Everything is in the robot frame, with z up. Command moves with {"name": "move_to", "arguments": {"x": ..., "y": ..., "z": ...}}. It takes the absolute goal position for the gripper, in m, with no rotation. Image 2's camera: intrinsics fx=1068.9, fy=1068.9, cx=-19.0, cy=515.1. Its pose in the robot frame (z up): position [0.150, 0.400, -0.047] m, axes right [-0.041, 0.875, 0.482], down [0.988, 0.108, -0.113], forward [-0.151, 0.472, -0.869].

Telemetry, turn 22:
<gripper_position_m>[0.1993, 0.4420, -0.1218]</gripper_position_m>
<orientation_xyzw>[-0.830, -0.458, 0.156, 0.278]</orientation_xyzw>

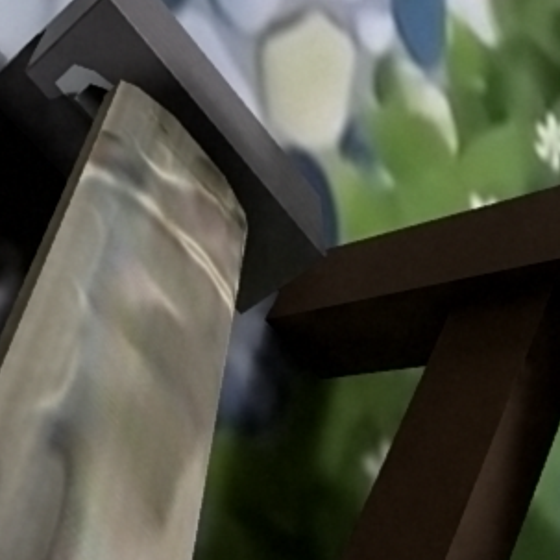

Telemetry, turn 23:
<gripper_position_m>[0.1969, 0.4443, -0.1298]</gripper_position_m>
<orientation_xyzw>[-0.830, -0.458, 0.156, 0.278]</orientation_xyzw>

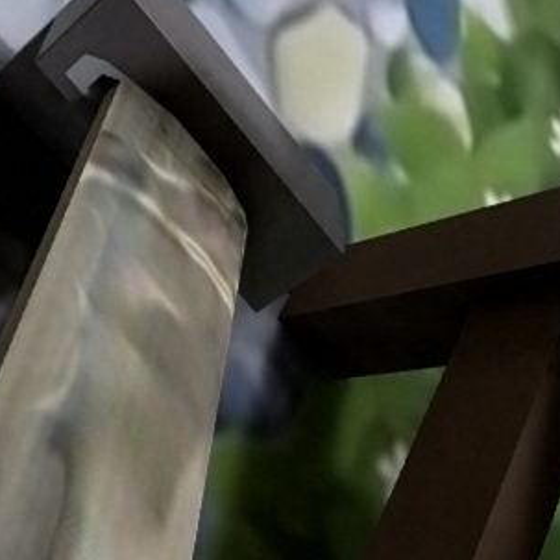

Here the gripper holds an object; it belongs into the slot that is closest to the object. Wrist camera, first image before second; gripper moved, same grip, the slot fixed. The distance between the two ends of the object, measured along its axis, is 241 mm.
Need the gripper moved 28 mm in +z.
{"name": "move_to", "arguments": {"x": 0.1969, "y": 0.4443, "z": -0.1018}}
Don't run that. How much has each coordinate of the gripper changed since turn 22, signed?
[-0.0024, 0.0023, -0.0080]
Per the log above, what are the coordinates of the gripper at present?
[0.1969, 0.4443, -0.1298]
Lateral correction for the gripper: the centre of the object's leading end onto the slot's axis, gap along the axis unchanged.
{"name": "move_to", "arguments": {"x": 0.1960, "y": 0.4406, "z": -0.1318}}
